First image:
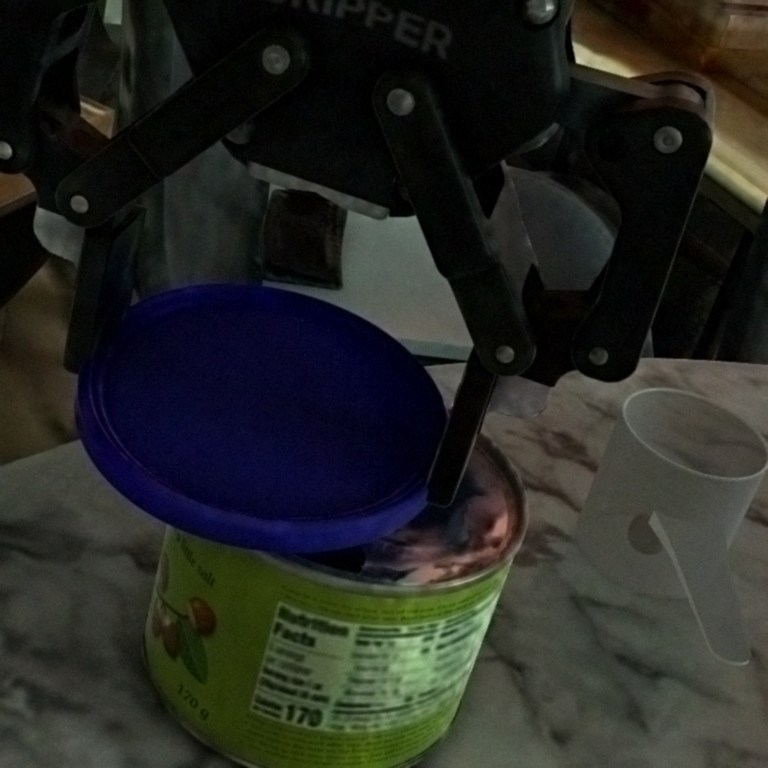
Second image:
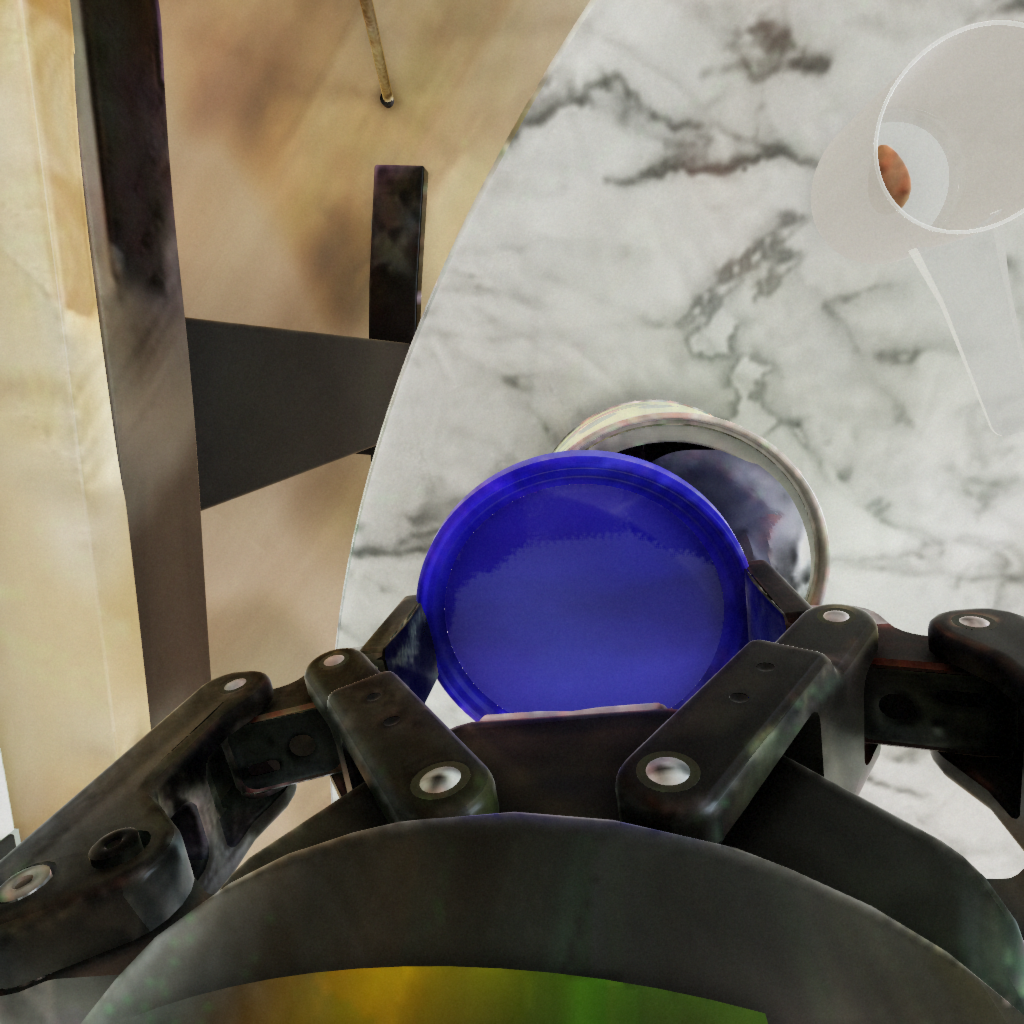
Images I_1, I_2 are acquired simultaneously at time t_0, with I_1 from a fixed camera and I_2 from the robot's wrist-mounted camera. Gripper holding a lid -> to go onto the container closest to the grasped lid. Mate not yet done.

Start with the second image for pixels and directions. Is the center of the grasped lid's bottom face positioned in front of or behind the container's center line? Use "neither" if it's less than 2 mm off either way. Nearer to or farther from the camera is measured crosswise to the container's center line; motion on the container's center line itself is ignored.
behind
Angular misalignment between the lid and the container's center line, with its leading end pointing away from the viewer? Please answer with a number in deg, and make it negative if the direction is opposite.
-6
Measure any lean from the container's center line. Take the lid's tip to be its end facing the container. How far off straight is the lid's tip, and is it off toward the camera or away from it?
6°, toward the camera
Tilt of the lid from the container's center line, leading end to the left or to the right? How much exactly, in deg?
1 degree left
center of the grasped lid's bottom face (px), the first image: [264, 419]
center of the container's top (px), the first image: [358, 468]
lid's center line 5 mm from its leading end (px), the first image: [268, 402]
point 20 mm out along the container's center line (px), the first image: [378, 399]
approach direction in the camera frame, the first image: [-0.24, 0.82, 0.52]
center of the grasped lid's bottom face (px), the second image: [580, 610]
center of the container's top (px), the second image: [665, 569]
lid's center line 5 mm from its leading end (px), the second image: [580, 620]
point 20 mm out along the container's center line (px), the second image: [675, 597]
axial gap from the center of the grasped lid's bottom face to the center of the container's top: 8.5 mm
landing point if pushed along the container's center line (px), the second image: [581, 598]
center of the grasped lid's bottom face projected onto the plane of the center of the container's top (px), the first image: [257, 448]
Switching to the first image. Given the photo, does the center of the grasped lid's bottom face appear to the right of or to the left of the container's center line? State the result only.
left
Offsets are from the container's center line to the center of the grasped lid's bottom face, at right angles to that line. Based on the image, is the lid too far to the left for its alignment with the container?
Yes
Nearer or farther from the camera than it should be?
nearer
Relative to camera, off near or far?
Near
